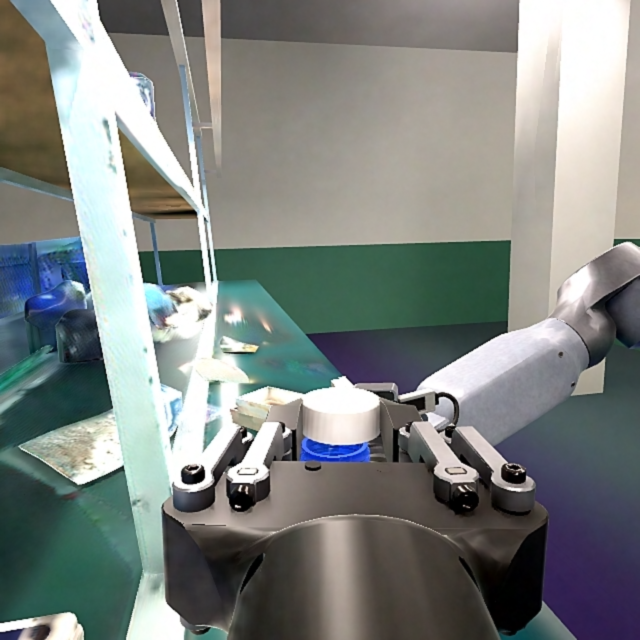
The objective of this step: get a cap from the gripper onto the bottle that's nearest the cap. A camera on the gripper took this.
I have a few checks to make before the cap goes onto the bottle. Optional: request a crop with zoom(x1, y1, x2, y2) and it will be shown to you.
zoom(280, 330, 440, 490)
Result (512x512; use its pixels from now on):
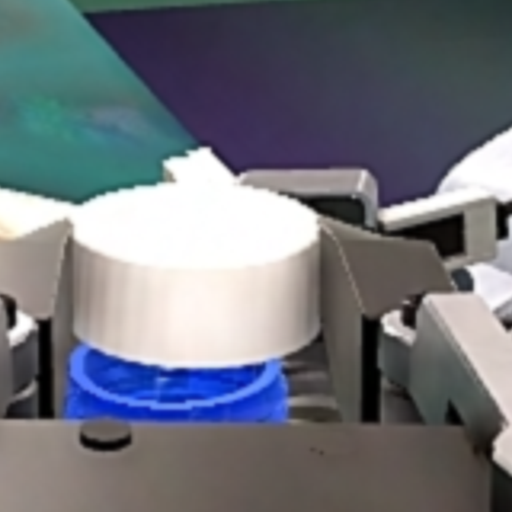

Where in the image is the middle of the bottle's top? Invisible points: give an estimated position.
x=173, y=361

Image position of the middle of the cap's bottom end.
x=194, y=318

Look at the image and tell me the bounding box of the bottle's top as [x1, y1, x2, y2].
[67, 320, 281, 408]

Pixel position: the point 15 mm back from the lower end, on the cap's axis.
x=194, y=218

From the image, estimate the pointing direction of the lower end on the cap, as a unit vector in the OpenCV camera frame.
[0.00, 0.99, 0.15]

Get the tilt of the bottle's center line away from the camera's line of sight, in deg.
66.4°

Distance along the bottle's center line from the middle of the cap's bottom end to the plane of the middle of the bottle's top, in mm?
3.6 mm

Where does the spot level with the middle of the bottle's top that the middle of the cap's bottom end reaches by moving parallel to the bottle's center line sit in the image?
x=195, y=342

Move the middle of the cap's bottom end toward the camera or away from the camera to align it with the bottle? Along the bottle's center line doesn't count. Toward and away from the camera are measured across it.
Toward

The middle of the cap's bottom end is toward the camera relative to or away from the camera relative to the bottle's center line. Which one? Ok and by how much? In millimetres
Away, 6.6 mm

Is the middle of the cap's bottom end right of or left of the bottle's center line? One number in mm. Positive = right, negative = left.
3.1

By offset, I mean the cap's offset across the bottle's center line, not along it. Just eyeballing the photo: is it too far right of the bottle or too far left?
It's too far right.

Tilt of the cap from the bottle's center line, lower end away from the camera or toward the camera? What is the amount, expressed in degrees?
Toward, 0.9°
